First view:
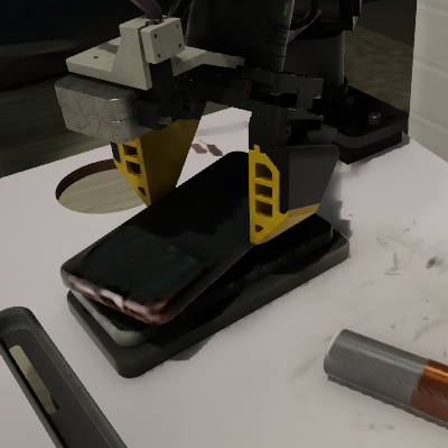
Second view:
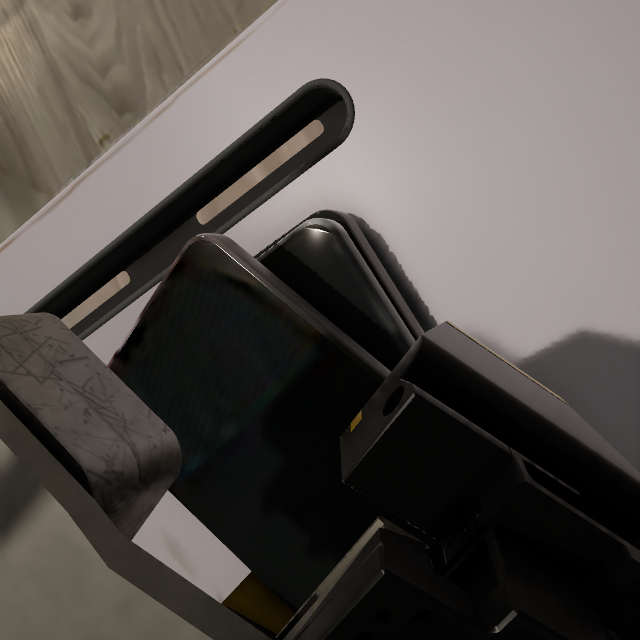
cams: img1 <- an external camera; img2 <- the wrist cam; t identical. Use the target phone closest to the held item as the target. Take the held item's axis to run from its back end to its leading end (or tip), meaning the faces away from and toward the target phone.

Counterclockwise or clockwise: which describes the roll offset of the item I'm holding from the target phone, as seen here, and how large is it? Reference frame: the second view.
Counterclockwise, 19°.
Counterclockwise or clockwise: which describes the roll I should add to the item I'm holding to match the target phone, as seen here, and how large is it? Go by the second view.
Clockwise, 19°.
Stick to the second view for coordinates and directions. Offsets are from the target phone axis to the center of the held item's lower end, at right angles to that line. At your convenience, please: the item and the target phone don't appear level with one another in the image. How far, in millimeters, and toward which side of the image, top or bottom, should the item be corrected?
Toward the bottom, 0.6 mm
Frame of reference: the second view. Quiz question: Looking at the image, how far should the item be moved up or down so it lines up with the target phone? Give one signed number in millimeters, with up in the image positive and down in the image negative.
-0.6 mm
